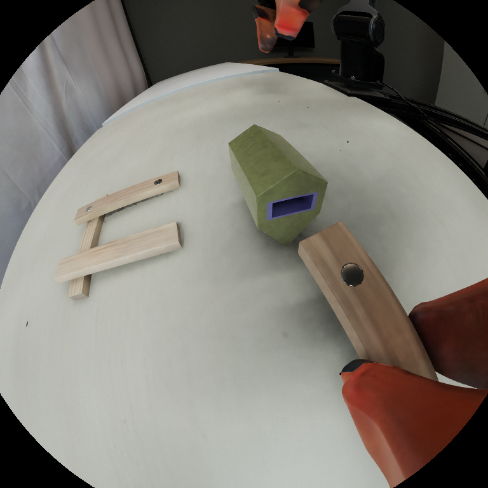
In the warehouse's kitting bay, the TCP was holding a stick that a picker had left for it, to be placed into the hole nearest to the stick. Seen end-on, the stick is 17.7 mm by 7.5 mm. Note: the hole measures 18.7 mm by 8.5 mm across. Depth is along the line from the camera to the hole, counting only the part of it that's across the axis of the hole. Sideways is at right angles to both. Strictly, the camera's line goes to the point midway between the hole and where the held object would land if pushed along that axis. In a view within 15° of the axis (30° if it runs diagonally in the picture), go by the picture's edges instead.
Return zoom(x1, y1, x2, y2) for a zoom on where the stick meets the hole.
zoom(188, 80, 488, 380)
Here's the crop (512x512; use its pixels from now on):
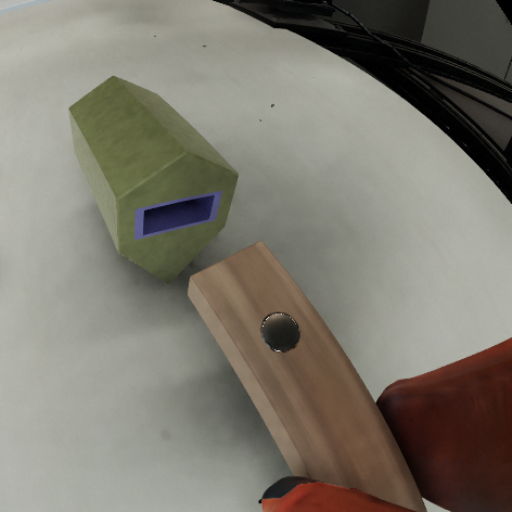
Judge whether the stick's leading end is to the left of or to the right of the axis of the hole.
right
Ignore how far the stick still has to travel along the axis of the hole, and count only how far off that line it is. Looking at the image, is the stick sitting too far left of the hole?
No
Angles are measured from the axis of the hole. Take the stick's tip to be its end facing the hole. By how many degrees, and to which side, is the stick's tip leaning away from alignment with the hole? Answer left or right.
5.1 degrees, left
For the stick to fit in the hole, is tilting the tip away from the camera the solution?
Yes
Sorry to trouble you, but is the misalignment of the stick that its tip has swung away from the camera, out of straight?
No
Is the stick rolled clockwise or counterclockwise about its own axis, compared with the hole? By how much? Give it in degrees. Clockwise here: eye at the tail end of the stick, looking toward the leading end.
6.3 degrees counterclockwise
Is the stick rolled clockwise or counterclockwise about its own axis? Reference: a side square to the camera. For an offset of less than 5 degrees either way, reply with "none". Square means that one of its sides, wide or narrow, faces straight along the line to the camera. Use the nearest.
clockwise
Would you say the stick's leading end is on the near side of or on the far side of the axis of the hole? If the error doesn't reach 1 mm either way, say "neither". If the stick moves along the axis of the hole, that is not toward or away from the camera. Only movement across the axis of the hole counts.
near side
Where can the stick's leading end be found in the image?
[224, 266]
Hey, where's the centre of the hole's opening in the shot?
[179, 214]
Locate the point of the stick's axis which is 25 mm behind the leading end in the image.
[296, 371]
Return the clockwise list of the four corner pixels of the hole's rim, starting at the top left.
[144, 210], [214, 194], [209, 219], [142, 235]
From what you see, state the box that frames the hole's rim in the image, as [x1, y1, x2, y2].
[142, 194, 214, 235]
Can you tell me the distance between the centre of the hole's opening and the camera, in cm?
8.3 cm
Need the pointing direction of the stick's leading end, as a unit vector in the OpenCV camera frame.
[-0.38, -0.75, 0.53]
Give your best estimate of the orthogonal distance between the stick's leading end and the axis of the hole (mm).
4.3
